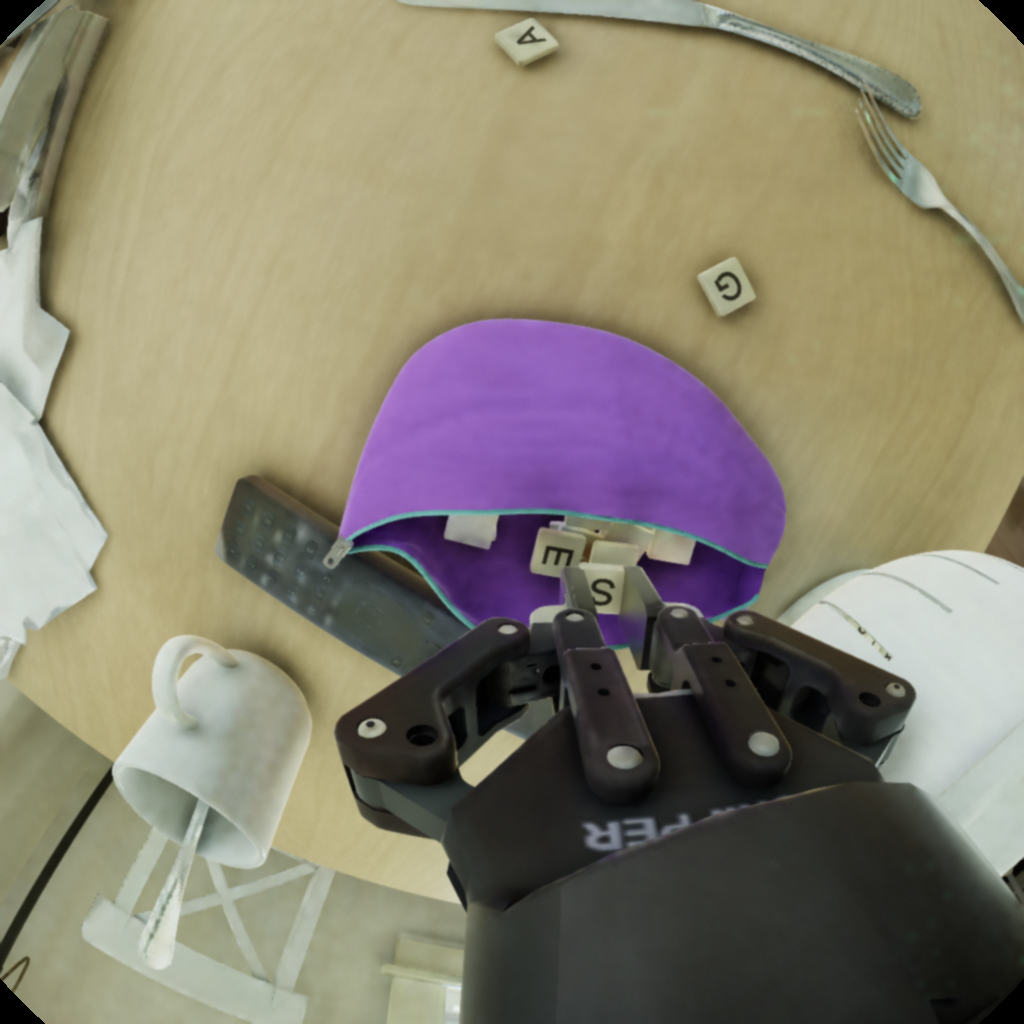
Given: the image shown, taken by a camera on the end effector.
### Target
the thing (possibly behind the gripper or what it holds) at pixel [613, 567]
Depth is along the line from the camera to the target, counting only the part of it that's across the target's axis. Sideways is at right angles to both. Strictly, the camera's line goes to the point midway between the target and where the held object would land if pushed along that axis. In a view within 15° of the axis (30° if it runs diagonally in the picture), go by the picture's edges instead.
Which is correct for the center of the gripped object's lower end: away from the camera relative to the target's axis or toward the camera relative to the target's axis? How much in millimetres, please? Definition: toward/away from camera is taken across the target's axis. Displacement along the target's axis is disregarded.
4.6 mm toward
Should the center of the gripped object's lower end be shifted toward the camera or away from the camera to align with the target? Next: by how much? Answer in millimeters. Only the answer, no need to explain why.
4.6 mm away
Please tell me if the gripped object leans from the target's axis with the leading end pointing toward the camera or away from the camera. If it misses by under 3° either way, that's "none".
none
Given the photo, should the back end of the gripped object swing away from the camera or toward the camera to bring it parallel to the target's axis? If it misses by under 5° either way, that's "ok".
ok
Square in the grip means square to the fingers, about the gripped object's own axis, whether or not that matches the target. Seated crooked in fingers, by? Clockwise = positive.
+5°
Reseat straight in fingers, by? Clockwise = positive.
-5°
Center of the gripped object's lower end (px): (600, 585)
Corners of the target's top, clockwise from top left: (595, 544), (641, 549), (630, 590), (586, 586)
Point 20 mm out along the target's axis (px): (623, 594)
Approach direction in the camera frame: [0.01, -0.38, 0.93]
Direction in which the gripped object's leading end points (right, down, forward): [0.01, -0.38, 0.92]
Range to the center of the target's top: 19.2 cm
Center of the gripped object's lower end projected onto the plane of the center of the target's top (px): (593, 564)
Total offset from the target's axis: 8.4 mm
